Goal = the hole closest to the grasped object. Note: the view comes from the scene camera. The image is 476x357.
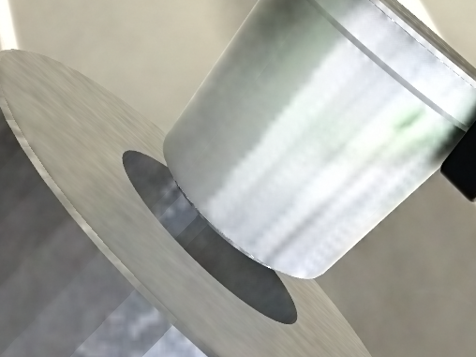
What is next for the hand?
Tilt the grasped object's back end 3° right and 9° away from the camera, pivoting on its leading end. Then slide it straight in.

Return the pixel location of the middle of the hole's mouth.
[211, 233]

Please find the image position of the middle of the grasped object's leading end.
[239, 209]

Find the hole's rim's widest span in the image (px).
241 px

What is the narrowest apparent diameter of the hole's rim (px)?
53 px

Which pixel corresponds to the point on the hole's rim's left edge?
[127, 150]

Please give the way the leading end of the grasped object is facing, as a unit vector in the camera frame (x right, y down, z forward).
[-0.64, 0.75, 0.18]

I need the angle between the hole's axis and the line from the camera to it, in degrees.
78°

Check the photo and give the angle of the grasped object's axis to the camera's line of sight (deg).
71°

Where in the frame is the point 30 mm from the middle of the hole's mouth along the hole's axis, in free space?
[331, 110]

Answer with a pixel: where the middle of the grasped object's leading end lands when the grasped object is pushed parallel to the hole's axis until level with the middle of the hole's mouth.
[214, 235]

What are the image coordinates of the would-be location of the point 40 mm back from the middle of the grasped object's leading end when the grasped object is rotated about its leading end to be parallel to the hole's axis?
[399, 44]
